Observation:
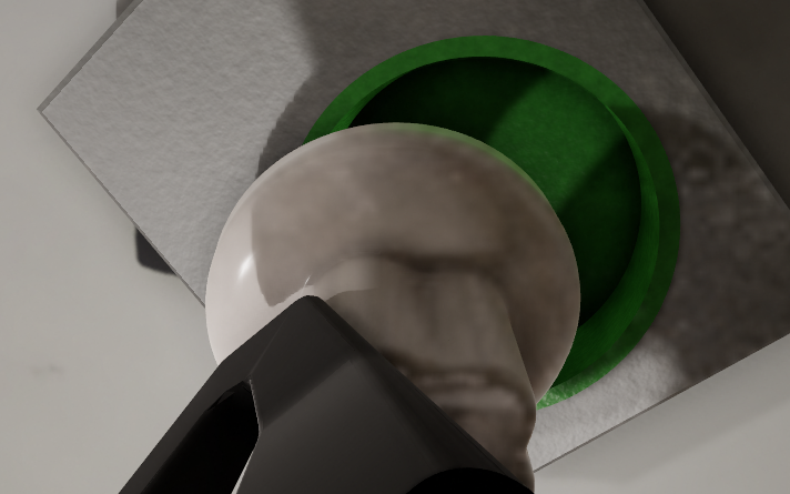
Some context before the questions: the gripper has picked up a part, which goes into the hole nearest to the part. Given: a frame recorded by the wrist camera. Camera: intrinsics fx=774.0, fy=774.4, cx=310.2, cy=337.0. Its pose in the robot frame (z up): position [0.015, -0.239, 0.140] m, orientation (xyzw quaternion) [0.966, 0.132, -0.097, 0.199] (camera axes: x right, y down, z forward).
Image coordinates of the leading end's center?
[387, 296]

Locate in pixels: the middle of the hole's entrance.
[468, 244]

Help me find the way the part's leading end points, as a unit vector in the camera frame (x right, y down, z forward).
[0.03, -0.54, 0.84]

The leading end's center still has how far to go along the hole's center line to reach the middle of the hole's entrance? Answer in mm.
Can't tell exactly when looking along the axis: roughly 0 to 13 mm. A side view would settle it.

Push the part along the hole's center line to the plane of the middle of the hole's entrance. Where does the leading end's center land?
[396, 278]

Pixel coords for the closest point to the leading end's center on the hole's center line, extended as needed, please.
[464, 260]

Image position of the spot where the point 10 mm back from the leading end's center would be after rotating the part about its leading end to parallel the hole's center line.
[376, 319]

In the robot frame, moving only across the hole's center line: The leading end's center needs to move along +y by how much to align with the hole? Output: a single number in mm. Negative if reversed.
8

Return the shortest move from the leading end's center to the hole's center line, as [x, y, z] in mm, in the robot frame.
[8.7, 8.1, 0.0]

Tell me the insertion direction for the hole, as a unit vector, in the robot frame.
[0.00, 0.00, -1.00]

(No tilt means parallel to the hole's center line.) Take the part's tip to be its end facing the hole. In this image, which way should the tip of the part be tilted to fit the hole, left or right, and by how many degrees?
Right, 14 degrees

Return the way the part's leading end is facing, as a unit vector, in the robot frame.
[-0.24, 0.14, -0.96]

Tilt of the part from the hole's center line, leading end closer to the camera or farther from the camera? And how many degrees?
7 degrees closer

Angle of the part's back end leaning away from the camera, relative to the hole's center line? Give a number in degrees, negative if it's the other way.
7

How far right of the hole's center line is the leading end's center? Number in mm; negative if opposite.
-8

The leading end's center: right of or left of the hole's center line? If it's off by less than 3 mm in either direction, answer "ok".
left

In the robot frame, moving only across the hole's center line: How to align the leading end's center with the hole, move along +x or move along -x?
+x

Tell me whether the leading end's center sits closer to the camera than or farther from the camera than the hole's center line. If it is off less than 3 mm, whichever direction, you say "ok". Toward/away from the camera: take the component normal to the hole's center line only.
farther

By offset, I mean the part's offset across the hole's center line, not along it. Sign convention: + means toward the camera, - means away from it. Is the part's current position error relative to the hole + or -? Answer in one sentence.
The error is -.
